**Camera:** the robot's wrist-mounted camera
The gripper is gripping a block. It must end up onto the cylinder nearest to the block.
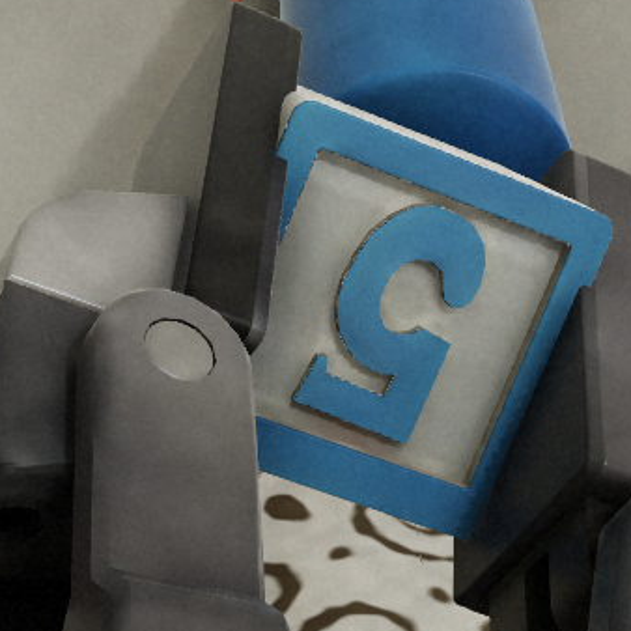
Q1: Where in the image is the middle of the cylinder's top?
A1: (432, 198)

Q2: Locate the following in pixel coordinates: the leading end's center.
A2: (317, 260)

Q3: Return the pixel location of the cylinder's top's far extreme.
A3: (441, 319)

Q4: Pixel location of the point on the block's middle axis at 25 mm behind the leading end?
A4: (379, 320)

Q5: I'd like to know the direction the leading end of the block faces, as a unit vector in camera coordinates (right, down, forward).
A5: [-0.20, -0.16, 0.97]

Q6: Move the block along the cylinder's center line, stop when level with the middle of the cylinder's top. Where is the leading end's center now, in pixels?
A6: (315, 212)

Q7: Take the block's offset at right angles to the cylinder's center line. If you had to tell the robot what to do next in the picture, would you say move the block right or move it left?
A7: I'd say move it right.

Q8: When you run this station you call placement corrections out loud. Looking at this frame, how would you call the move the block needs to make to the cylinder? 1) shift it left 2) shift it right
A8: 2

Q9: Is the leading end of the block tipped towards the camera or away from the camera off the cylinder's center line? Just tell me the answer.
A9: Away

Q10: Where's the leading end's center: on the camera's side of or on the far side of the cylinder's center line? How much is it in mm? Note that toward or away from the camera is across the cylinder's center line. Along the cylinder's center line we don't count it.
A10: Far side, 0.4 mm

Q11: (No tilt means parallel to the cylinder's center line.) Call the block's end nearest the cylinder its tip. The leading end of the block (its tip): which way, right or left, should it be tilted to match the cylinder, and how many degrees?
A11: Right, 12°

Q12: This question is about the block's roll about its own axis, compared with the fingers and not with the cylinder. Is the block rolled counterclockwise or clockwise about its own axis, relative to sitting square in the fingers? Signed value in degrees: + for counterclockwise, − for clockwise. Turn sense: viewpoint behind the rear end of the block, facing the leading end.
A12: 1
